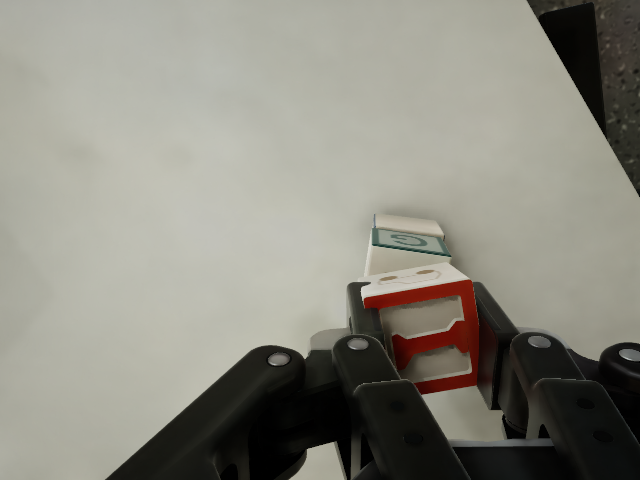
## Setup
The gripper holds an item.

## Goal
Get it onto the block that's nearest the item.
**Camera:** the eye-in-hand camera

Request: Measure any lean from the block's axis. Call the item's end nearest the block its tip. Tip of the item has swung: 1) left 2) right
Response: 1
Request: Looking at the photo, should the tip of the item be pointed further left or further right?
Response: It should be pointed further right.
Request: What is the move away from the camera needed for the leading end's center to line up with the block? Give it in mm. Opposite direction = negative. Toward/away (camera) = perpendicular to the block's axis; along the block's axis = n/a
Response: +0.3
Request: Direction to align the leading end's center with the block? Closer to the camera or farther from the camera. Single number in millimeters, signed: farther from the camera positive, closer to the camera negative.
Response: +0.3
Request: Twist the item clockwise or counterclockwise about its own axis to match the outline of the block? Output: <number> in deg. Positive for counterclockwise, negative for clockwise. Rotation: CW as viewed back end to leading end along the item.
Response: -18
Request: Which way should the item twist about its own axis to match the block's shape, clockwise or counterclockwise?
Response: Clockwise
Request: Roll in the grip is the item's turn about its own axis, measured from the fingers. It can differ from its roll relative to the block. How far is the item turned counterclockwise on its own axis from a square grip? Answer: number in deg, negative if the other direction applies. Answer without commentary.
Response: +10
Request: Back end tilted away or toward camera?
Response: toward
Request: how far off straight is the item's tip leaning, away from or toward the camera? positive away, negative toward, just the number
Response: +6°
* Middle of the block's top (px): [405, 288]
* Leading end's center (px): [409, 313]
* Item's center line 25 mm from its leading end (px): [422, 335]
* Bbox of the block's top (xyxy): [359, 243, 453, 331]
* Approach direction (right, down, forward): [0.09, -0.24, 0.97]
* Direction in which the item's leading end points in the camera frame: [0.01, -0.12, 0.99]
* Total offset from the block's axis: 0.4 mm
